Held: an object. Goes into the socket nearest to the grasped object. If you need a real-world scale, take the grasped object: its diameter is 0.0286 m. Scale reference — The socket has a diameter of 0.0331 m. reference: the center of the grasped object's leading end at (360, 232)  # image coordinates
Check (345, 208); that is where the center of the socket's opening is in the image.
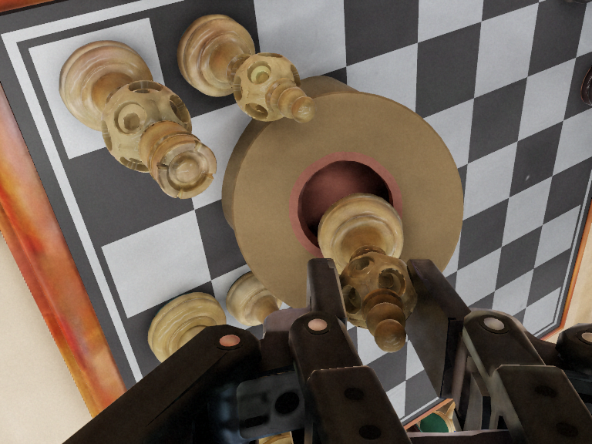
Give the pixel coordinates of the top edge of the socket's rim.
(346, 160)

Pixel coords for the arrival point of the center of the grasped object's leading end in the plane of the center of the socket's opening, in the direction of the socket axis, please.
(359, 230)

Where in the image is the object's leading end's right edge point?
(402, 231)

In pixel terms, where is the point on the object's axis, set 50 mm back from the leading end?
(382, 303)

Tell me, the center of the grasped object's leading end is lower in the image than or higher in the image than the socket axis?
lower

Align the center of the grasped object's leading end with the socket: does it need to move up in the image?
yes

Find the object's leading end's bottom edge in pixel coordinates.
(358, 271)

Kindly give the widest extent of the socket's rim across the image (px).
96 px

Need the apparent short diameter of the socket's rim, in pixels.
95 px

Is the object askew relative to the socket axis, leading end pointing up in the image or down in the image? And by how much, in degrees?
up, 14°

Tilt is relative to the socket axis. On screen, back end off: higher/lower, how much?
Lower, 14°

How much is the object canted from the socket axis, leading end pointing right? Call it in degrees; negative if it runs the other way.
-5
